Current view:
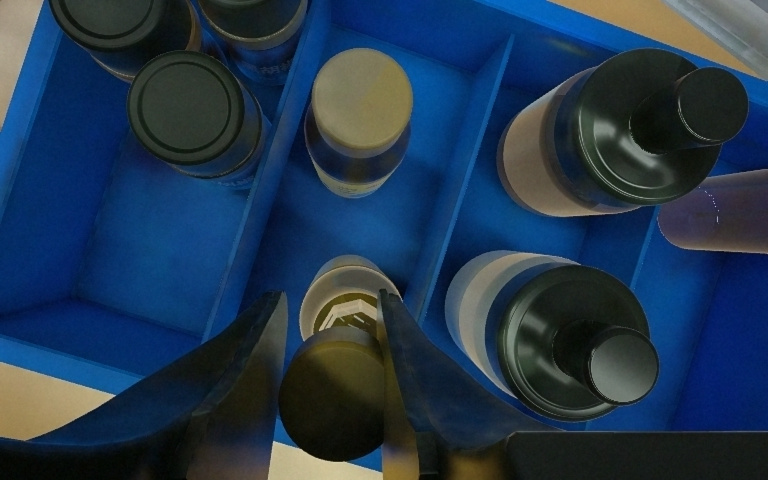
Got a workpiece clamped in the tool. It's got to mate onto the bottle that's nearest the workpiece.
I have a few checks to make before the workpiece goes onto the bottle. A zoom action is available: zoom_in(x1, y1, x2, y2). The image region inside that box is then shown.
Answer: zoom_in(270, 260, 490, 480)
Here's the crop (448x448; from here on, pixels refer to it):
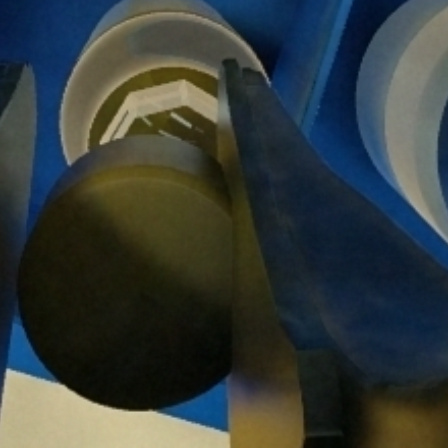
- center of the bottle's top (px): (175, 173)
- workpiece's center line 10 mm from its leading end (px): (143, 266)
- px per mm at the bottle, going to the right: 7.5
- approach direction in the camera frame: [-0.08, -0.02, 1.00]
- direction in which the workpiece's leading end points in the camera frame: [-0.05, -0.03, 1.00]

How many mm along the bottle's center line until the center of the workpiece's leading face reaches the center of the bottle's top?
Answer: Hard to tell from nearly end-on: probably 0 to 13 mm. A side view would settle it.
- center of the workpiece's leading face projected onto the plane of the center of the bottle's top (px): (145, 222)
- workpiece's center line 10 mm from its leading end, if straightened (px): (145, 265)

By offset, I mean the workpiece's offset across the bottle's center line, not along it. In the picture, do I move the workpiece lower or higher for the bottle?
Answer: Move it higher in the picture.

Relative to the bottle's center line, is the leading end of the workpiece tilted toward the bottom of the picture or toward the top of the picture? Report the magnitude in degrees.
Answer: 0.7° up

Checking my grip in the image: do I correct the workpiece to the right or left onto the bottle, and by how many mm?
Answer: Right, 3.9 mm

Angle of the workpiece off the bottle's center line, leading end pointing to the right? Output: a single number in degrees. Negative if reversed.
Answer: 1.2

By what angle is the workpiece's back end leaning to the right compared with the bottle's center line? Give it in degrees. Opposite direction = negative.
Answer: -1.2
